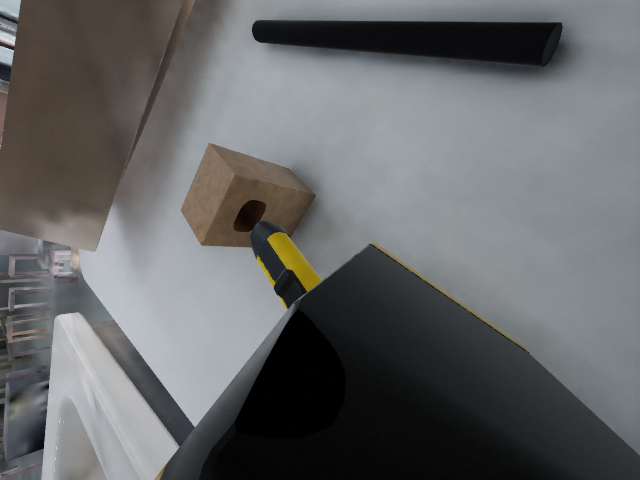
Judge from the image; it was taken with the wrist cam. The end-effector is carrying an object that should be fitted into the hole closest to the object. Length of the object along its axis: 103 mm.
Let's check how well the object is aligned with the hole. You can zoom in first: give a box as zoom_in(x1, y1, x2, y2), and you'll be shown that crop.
zoom_in(180, 150, 350, 320)
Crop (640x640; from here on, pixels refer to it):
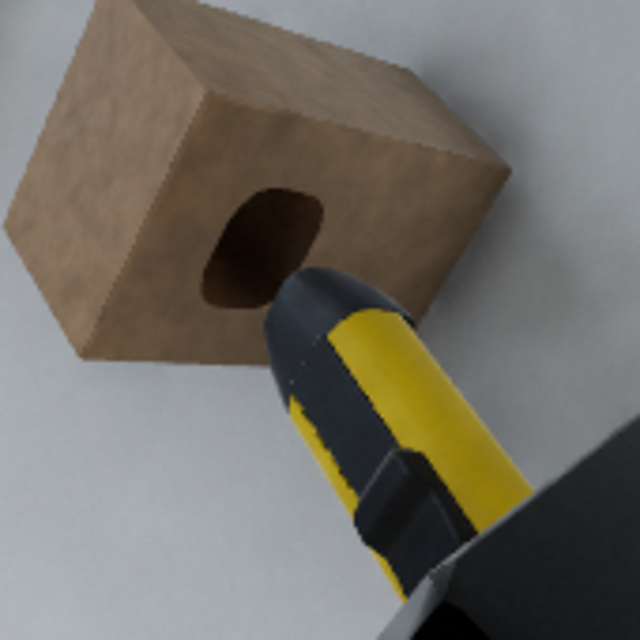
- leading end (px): [305, 301]
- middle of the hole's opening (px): [262, 251]
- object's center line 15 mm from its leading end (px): [375, 403]
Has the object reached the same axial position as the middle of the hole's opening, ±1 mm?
no
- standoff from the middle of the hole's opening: 11.8 mm
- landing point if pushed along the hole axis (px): [251, 231]
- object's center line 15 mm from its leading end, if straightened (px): [383, 401]
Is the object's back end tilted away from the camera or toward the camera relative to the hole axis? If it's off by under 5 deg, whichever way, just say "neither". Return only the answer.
neither
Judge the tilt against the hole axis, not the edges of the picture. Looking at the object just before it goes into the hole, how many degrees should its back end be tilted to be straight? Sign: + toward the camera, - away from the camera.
-2.1°
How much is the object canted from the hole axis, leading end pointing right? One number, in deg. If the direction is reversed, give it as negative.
2.6
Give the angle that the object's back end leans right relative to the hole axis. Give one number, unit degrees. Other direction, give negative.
-2.6
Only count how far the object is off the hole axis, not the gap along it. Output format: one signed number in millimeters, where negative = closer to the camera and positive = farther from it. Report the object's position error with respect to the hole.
-3.3
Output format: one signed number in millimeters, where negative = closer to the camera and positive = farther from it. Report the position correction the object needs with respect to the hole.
3.3
